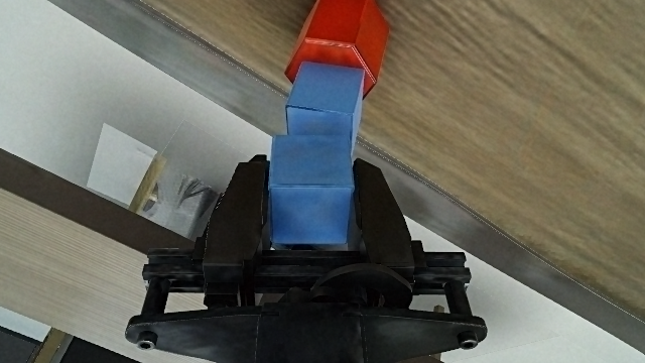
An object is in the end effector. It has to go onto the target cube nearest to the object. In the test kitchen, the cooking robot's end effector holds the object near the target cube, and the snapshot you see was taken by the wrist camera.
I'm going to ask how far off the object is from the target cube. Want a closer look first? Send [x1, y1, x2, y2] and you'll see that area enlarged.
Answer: [250, 90, 440, 280]
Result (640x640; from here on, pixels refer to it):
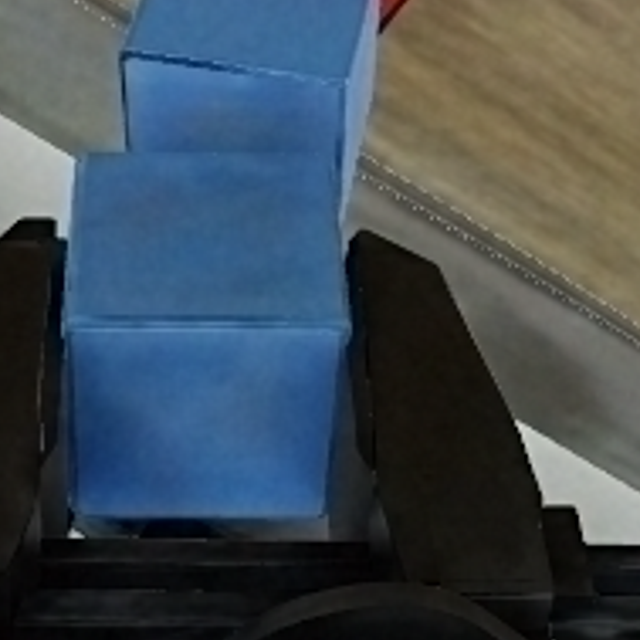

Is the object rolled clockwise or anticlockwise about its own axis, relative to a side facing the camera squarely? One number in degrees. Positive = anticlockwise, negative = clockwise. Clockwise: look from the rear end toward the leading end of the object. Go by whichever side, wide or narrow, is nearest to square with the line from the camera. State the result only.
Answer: -1.8

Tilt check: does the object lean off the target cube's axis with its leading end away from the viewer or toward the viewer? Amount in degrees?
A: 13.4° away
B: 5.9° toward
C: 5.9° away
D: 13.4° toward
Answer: A

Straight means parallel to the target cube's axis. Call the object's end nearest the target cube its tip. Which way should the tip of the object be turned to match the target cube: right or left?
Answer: Right

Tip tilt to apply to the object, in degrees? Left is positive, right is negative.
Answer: -11.1°

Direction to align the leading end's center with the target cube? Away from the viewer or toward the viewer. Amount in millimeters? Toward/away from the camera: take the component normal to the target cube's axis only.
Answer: Toward, 0.4 mm
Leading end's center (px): (201, 253)
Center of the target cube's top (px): (231, 154)
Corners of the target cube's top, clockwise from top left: (114, 48), (349, 83), (338, 251), (128, 217)
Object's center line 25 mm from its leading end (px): (203, 399)
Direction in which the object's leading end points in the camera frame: [-0.03, -0.65, 0.76]
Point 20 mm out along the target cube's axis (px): (195, 274)
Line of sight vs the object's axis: 38.8°
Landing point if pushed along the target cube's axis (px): (231, 156)
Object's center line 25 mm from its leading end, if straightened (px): (149, 422)
